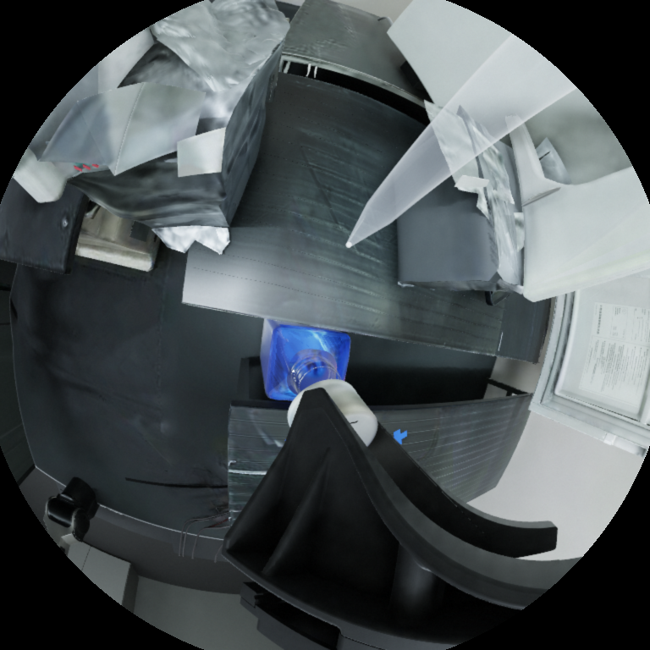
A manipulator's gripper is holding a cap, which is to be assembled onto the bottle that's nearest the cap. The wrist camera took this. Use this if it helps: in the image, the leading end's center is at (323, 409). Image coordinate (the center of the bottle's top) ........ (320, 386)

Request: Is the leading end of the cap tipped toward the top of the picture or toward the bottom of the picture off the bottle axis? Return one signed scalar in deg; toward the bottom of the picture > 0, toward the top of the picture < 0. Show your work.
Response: Leading end at (323, 409)
10 mm back along its center line: (330, 421)
If it were straight, that would be at (329, 418)
The difference has a component of 3.7 px toward the bottom of the picture
At about 1.64 px/mm, that's 3.7 / 1.64 = 2.3 mm
Its tail end leans asin(2.3 / 10) = 13° that way, so its leading end points toward the top of the picture
Answer: -13
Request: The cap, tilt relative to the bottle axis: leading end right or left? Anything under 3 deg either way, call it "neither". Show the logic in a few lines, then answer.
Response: Leading end at (323, 409)
10 mm back along its center line: (330, 421)
If it were straight, that would be at (329, 418)
The difference has a component of 1.9 px right
At about 1.89 px/mm, that's 1.9 / 1.89 = 1.0 mm
Its tail end leans asin(1.0 / 10) = 6° that way, so its leading end points left
Answer: left
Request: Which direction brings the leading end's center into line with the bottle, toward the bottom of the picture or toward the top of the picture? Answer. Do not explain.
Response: down
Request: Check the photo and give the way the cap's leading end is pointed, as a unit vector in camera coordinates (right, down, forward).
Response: [-0.38, -0.35, 0.85]
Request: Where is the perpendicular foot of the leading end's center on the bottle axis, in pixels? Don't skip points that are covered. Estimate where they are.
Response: (342, 415)
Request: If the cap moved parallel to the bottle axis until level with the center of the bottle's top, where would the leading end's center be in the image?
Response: (305, 381)
